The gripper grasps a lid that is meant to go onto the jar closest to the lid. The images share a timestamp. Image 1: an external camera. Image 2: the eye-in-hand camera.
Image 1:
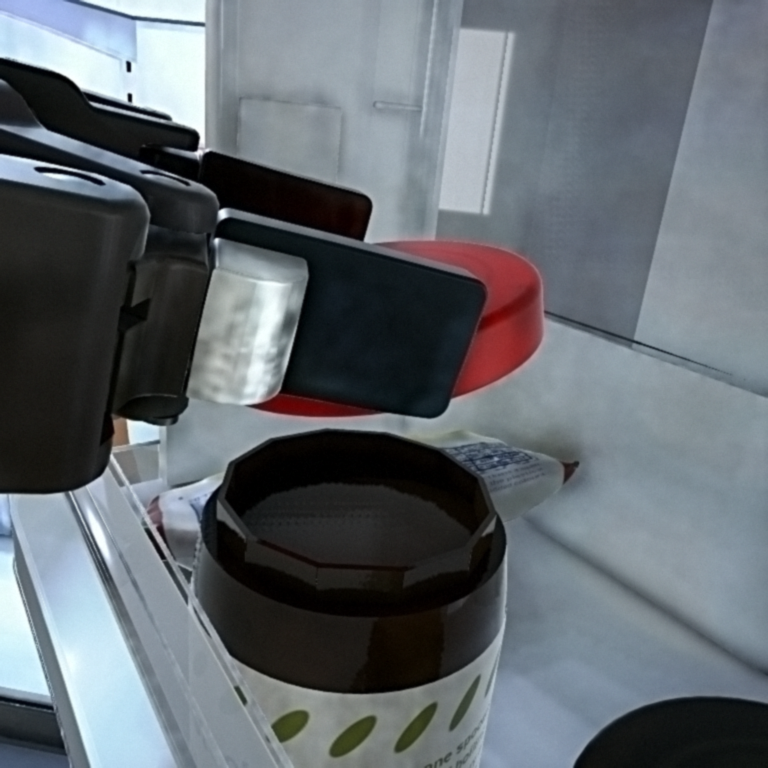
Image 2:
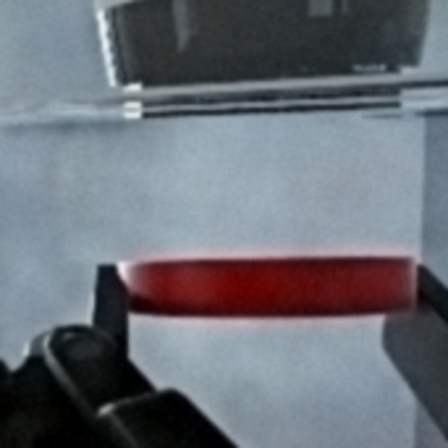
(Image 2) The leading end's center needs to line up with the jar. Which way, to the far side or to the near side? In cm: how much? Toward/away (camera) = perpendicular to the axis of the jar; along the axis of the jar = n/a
near side, 0.03 cm
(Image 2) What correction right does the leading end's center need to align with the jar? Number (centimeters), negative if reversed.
-0.06
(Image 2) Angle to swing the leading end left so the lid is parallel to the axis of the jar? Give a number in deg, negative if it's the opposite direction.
-2
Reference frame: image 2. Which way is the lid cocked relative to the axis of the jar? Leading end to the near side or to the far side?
far side
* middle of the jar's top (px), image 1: x=358, y=486
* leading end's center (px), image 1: x=373, y=338
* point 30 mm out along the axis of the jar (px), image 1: x=372, y=351
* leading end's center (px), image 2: x=260, y=260
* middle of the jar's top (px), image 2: x=258, y=113
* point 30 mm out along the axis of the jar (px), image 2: x=257, y=249
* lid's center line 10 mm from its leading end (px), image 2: x=261, y=305
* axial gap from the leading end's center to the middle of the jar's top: 3.24 cm
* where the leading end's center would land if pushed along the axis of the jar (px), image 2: x=260, y=113
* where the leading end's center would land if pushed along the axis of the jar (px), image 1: x=358, y=485
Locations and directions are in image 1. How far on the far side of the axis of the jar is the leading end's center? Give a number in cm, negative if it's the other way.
0.06
